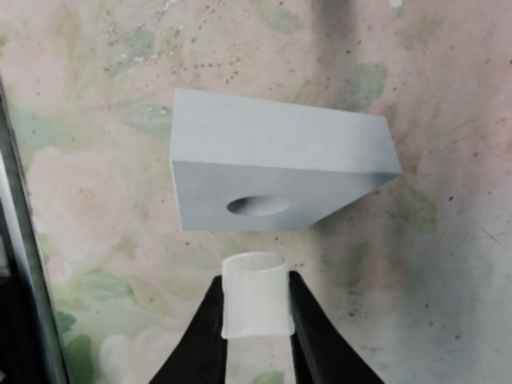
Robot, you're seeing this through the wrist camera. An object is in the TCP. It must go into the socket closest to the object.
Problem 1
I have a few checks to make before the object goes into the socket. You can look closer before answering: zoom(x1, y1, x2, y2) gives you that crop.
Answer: zoom(130, 150, 360, 380)
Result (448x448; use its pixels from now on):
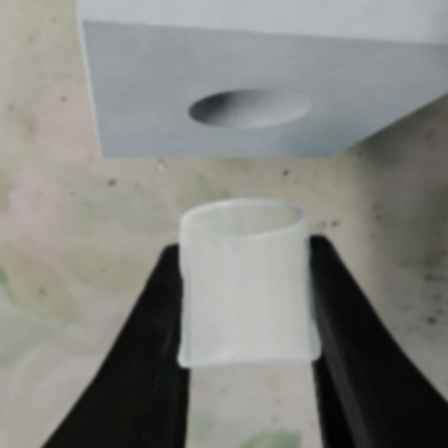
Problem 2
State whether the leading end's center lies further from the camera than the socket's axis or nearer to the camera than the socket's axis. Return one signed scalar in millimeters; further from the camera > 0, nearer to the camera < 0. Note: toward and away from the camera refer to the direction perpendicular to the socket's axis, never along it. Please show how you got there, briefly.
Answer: Leading end at [243, 218], socket at [250, 110]
Gap along the axis ≈ 24.3 mm
Pushed straight in, it lands at [237, 106]
Its miss has a component of 5.1 px nearer to the camera
Scale that way ≈ 1.38 px/mm
Offset = 5.1 / 1.38 = 3.7 mm
Answer: -3.7
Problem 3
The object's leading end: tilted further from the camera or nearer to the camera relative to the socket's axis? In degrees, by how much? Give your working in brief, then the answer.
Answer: If it were straight, the object would be seen about 85° from end-on
It's seen about 73° from end-on
Its back end leans 85 - 73 = 12° nearer to the camera, so its leading end points further from the camera
Answer: further, 12°
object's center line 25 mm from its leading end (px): [250, 361]
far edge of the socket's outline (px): [250, 127]
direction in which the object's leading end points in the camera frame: [-0.05, -0.84, 0.55]
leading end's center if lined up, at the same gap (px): [257, 219]
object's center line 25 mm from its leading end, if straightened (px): [250, 359]
